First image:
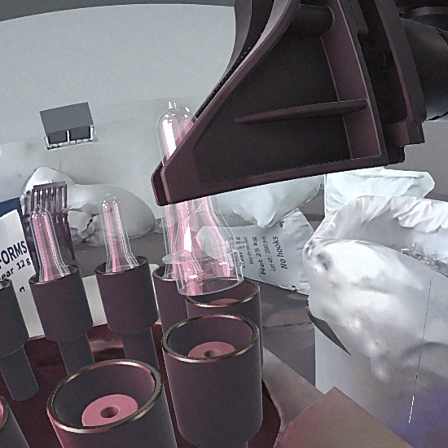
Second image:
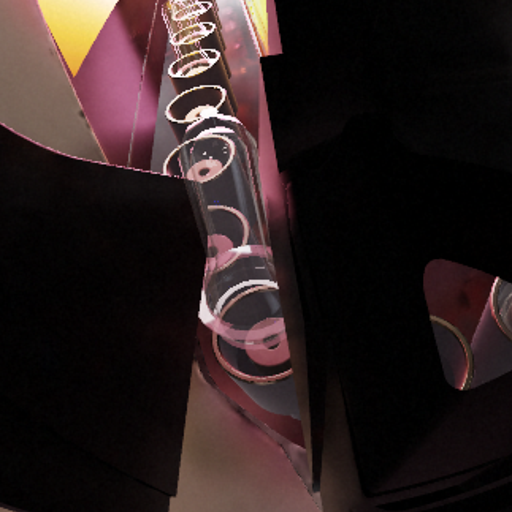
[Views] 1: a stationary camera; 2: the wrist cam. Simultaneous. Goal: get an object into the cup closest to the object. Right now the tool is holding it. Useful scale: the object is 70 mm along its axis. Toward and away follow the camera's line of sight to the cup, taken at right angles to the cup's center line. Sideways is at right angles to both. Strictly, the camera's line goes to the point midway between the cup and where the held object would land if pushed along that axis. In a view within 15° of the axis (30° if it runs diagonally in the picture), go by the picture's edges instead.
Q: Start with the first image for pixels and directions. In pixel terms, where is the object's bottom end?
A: [210, 284]
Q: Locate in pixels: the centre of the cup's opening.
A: [209, 333]
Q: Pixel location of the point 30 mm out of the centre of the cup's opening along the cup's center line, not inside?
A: [200, 261]
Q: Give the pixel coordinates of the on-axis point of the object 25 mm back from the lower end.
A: [197, 219]
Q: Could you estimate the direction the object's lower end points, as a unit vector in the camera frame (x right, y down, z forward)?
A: [0.20, 0.93, 0.30]
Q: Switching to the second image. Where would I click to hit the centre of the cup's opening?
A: [265, 331]
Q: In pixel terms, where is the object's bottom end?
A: [255, 313]
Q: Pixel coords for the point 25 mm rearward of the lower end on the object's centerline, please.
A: [243, 263]
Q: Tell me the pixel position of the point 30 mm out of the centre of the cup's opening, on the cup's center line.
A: [240, 287]
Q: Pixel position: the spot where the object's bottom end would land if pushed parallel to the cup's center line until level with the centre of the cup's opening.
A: [270, 338]
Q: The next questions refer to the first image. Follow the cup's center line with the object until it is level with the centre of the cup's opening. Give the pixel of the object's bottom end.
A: [216, 330]
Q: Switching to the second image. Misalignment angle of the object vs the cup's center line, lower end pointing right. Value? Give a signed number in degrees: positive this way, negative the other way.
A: -7.7
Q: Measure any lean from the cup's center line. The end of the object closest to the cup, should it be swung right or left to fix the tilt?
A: It should be swung right.
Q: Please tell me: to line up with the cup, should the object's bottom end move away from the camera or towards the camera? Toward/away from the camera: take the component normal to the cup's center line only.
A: Away
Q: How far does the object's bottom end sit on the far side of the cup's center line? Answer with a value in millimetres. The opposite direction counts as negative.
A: -3.6
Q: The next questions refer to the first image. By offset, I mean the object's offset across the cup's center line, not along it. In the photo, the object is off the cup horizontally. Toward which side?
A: The right side
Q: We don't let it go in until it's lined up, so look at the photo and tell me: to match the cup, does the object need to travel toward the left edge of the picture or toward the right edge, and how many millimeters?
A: Toward the left edge, 2.7 mm
